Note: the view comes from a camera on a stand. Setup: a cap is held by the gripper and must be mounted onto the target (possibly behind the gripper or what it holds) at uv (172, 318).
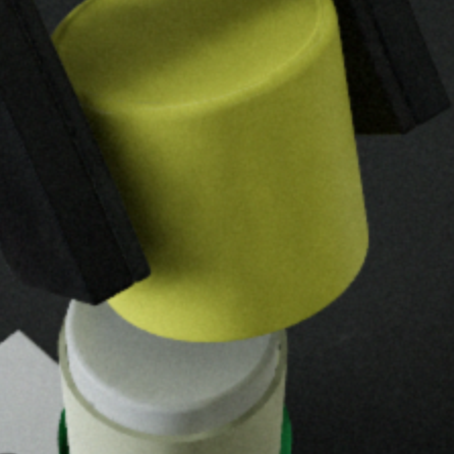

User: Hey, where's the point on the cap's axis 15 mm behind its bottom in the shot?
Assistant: [209, 140]

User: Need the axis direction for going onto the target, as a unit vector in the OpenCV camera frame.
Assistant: [0.03, 0.67, 0.74]

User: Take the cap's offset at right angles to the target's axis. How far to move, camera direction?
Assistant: 2.1 mm toward the camera.

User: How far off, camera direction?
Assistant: 2.1 mm too far from the camera.

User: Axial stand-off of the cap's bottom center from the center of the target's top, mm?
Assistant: 10.1 mm

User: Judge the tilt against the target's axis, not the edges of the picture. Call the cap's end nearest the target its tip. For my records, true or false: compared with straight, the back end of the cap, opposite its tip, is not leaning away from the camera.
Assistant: False

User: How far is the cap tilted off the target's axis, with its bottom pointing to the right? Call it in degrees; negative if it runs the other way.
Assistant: 10

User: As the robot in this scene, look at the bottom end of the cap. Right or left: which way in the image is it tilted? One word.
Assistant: right

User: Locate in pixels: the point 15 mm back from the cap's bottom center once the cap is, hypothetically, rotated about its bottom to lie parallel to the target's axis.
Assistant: [234, 159]

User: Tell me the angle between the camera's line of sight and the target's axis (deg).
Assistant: 36

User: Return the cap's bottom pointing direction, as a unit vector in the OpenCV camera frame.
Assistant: [0.19, 0.80, 0.57]

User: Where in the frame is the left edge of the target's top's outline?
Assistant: [64, 317]

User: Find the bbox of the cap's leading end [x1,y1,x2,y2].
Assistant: [98, 169, 368, 343]

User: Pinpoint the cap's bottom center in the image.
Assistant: [231, 250]

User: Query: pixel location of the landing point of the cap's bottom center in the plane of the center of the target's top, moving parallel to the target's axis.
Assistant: [230, 304]
